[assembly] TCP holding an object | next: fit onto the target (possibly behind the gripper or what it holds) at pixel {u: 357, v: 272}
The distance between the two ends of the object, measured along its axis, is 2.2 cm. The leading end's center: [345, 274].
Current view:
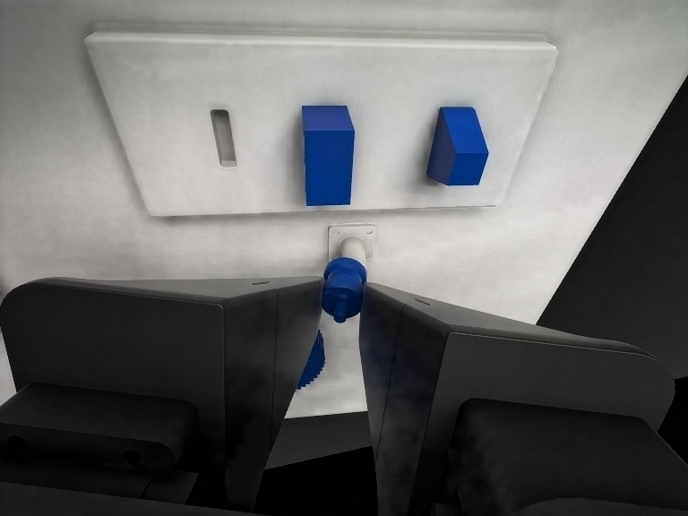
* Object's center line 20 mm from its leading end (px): [340, 315]
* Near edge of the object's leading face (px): [342, 256]
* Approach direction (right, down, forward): [-0.11, -0.67, 0.74]
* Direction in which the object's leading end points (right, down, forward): [0.08, -0.56, 0.83]
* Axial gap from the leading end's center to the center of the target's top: 5 mm
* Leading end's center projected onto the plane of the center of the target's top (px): [343, 264]

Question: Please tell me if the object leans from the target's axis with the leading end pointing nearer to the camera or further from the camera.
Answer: Further

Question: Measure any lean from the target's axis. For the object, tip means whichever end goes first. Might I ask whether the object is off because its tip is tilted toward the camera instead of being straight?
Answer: No

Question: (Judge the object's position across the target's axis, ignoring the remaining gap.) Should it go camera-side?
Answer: No.

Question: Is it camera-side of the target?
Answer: Yes.

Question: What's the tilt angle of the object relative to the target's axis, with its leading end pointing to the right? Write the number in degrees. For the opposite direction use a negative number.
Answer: 10

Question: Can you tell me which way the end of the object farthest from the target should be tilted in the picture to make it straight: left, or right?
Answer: Right
